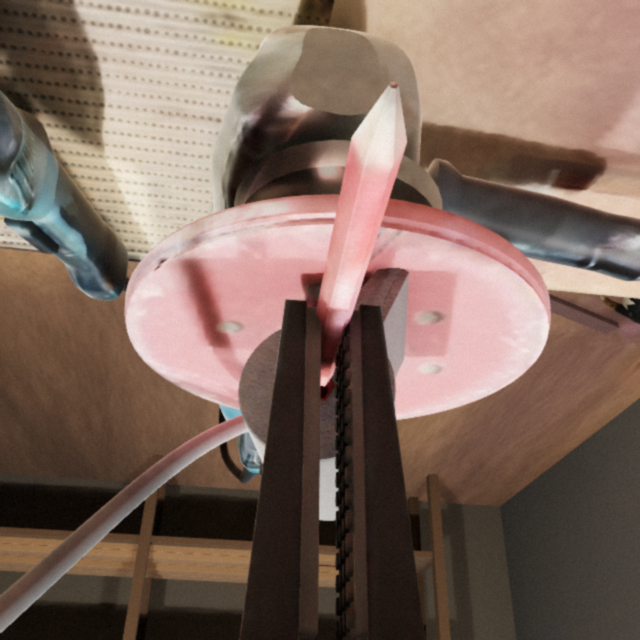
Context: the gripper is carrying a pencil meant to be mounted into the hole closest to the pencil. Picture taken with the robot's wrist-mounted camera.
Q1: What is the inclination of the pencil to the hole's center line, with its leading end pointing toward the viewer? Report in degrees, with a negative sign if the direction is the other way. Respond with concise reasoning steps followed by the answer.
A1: Leading end at (318, 373)
50 mm back along its center line: (343, 276)
If it were straight, that would be at (296, 251)
The difference has a component of 29.5 px toward the viewer
At about 4.24 px/mm, that's 29.5 / 4.24 = 7.0 mm
Its back end leans asin(7.0 / 50) = 8° that way, so its leading end points away from the viewer
=> -8
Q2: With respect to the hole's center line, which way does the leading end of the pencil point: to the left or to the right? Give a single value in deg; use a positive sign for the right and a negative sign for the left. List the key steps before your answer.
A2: Leading end at (318, 373)
50 mm back along its center line: (343, 276)
If it were straight, that would be at (296, 251)
The difference has a component of 41.1 px to the right
At about 5.31 px/mm, that's 41.1 / 5.31 = 7.7 mm
Its back end leans asin(7.7 / 50) = 9° that way, so its leading end points to the left
=> -9
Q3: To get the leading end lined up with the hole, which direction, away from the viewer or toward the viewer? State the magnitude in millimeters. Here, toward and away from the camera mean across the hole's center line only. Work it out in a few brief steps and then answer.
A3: Leading end at (318, 373), hole at (316, 385)
Gap along the axis ≈ 2.7 mm
Pushed straight in, it lands at (319, 378)
Its miss has a component of 6.4 px away from the viewer
Scale that way ≈ 3.48 px/mm
Offset = 6.4 / 3.48 = 1.8 mm
=> 1.8 mm toward
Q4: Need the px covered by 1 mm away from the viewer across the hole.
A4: 3.5
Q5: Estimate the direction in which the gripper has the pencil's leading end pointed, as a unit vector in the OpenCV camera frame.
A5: [-0.10, 0.43, 0.90]
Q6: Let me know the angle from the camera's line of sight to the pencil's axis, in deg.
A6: 22
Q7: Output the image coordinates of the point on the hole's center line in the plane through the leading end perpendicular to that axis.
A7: (315, 380)
